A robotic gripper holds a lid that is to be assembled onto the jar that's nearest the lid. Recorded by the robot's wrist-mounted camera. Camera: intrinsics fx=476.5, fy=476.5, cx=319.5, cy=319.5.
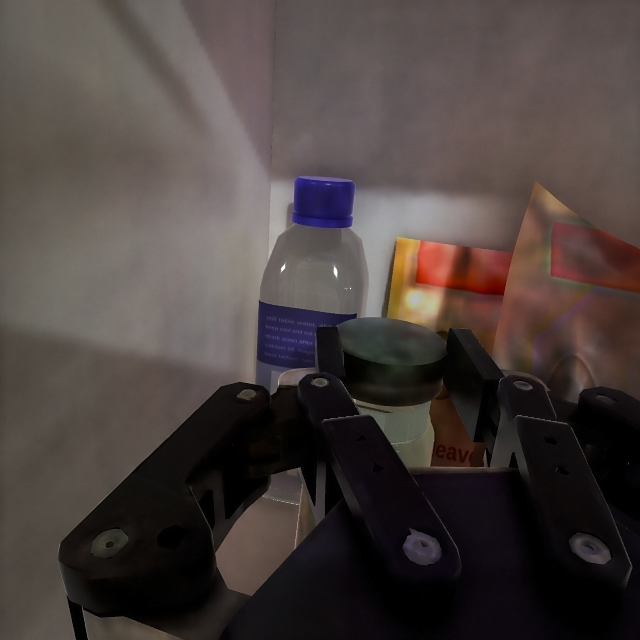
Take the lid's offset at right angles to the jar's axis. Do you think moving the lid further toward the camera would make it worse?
Yes

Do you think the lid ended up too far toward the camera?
Yes

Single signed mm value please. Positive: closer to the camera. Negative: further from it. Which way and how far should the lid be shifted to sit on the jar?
-2.0
